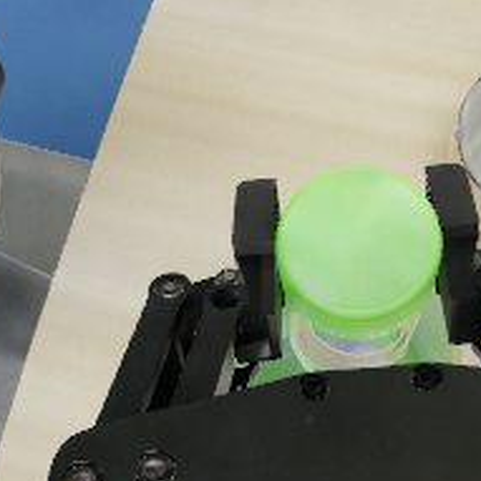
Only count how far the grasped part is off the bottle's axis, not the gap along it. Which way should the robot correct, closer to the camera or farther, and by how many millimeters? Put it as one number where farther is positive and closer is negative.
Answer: -5 mm
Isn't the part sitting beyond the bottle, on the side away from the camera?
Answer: Yes
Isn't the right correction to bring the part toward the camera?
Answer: Yes
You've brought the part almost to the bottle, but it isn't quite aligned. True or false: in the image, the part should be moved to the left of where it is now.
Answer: False
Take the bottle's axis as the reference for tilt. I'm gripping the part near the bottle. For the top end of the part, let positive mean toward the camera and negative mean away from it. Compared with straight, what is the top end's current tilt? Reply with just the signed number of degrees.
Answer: 3
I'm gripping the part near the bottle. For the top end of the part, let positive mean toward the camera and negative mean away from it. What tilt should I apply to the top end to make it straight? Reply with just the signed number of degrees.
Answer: -3
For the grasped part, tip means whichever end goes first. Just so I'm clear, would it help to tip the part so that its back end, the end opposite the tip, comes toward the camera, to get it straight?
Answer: No
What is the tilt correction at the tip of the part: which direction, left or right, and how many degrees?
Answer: Left, 4°
